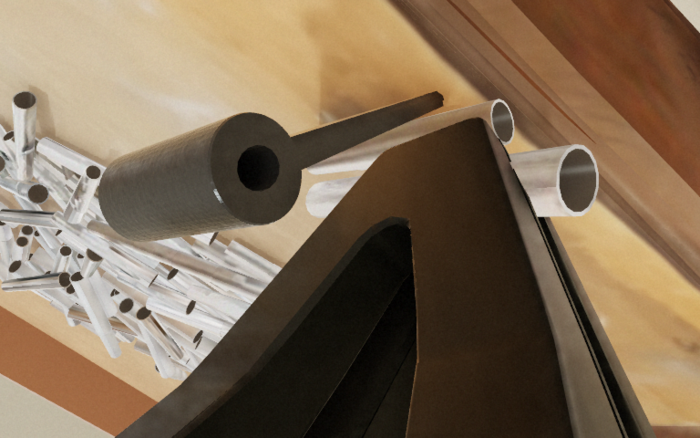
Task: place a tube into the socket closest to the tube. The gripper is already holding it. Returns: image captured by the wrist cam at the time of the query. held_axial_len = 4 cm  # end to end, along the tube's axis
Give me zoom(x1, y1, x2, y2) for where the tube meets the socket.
zoom(170, 150, 370, 350)
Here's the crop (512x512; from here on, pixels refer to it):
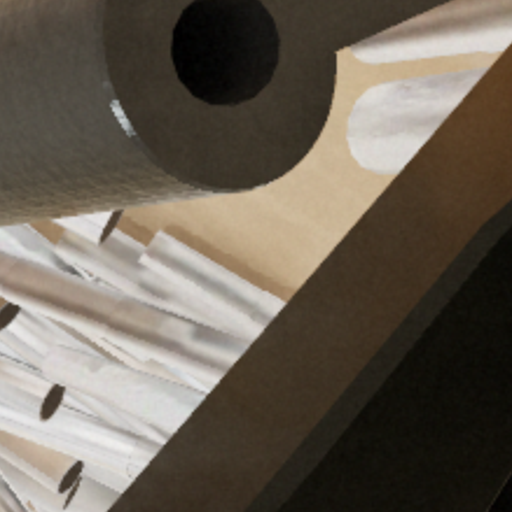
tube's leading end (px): x=388, y=127
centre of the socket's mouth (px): x=226, y=47
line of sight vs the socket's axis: 38 degrees
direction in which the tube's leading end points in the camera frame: [-0.66, 0.03, 0.75]
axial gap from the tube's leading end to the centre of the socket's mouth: 12.8 mm
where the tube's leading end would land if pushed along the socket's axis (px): x=247, y=151
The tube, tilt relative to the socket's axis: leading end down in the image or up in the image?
up
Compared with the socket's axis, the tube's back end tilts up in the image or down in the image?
down
